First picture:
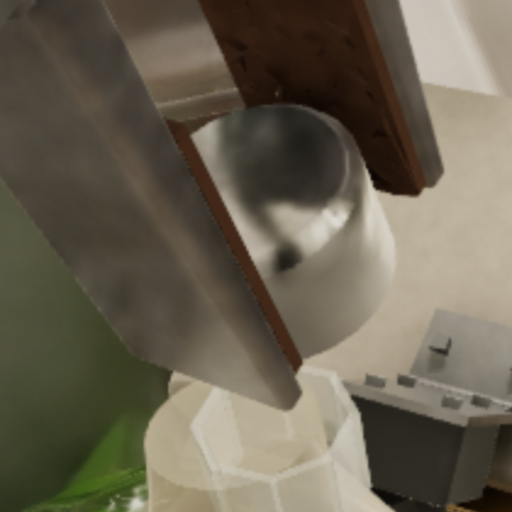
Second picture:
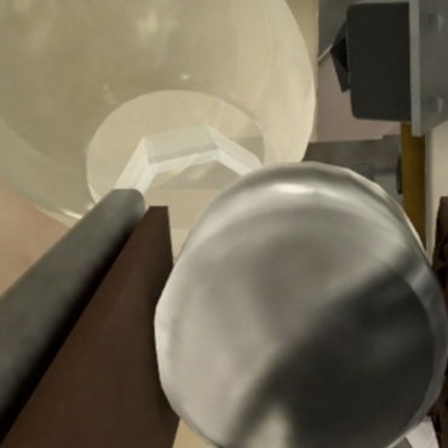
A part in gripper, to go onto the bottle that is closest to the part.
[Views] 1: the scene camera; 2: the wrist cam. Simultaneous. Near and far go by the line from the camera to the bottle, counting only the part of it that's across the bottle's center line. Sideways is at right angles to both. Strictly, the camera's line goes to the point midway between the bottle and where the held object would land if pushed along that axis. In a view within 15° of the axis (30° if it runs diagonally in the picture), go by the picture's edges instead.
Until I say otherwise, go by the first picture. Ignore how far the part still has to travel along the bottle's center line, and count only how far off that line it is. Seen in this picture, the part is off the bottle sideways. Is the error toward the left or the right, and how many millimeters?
Toward the right, 6.2 mm
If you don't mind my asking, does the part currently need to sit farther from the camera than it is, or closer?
closer
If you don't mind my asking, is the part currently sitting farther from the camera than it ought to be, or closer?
farther
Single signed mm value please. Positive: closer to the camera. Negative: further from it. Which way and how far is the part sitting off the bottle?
-7.1
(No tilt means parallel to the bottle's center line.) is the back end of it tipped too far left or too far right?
left
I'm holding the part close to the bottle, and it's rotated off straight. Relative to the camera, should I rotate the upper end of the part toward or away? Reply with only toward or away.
away
